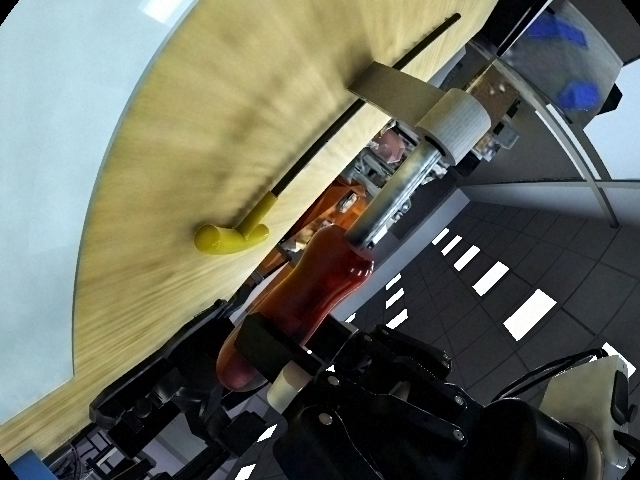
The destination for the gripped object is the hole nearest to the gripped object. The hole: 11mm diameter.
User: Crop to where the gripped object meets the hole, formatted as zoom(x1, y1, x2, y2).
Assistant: zoom(360, 120, 460, 220)
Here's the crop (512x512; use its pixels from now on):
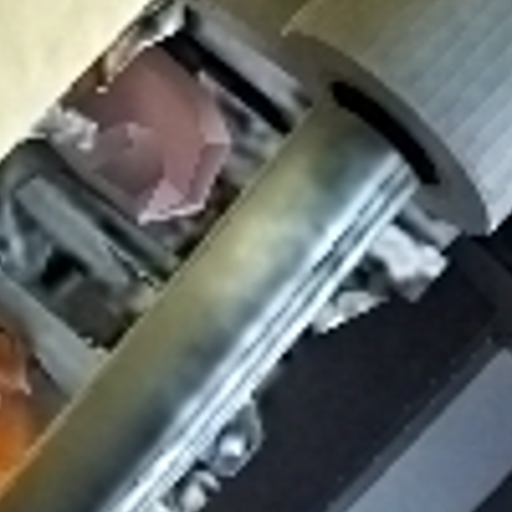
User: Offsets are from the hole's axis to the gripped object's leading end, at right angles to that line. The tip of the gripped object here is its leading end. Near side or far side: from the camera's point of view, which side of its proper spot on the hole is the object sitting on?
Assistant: Far side
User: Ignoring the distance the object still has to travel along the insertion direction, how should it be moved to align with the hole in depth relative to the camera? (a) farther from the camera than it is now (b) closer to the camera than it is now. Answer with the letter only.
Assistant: b
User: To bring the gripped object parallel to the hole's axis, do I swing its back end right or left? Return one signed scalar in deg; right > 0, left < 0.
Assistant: -4
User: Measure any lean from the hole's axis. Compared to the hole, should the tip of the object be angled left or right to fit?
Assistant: Right.
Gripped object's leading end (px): [368, 142]
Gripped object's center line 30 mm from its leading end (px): [125, 434]
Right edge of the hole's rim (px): [437, 186]
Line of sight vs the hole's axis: 76°
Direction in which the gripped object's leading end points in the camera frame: [0.61, -0.74, -0.30]
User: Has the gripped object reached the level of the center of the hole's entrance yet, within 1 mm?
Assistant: Yes
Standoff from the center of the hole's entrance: 0.7 mm
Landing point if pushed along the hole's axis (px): [374, 136]
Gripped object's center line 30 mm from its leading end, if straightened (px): [106, 417]
